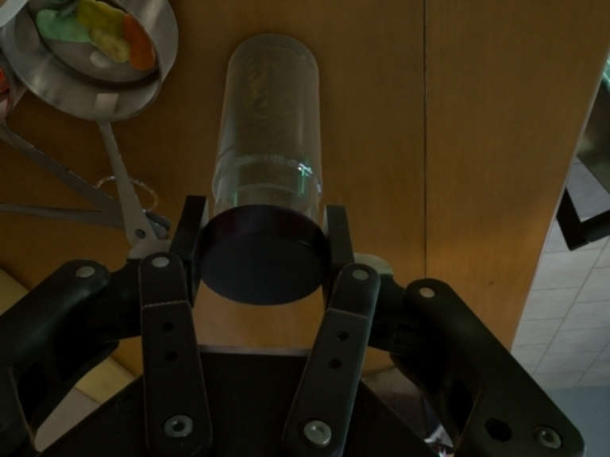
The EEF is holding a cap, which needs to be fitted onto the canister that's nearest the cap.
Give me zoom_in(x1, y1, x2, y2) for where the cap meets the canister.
zoom_in(180, 150, 350, 320)
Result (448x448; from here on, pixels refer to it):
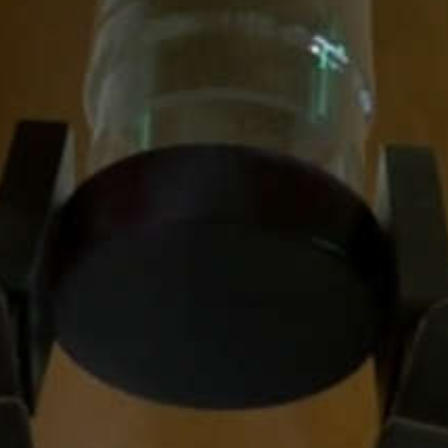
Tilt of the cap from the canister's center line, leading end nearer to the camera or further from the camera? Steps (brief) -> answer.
Leading end at (220, 251)
10 mm back along its center line: (216, 312)
If it were straight, that would be at (216, 314)
The difference has a component of 2.1 px nearer to the camera
At about 4.08 px/mm, that's 2.1 / 4.08 = 0.5 mm
Its back end leans asin(0.5 / 10) = 3° that way, so its leading end points further from the camera
Final answer: Further
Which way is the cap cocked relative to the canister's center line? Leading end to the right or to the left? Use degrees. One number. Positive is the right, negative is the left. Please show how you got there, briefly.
Leading end at (220, 251)
10 mm back along its center line: (216, 312)
If it were straight, that would be at (216, 314)
The difference has a component of 0.5 px to the left
At about 7.73 px/mm, that's 0.5 / 7.73 = 0.1 mm
Its back end leans asin(0.1 / 10) = 1° that way, so its leading end points to the right
Final answer: +1
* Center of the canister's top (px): (226, 179)
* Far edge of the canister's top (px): (222, 257)
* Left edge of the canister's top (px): (86, 172)
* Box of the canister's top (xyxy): [89, 88, 365, 257]
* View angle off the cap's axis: 53°
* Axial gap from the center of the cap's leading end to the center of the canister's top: 11.7 mm
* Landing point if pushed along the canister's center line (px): (223, 182)
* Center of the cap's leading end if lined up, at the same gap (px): (223, 248)
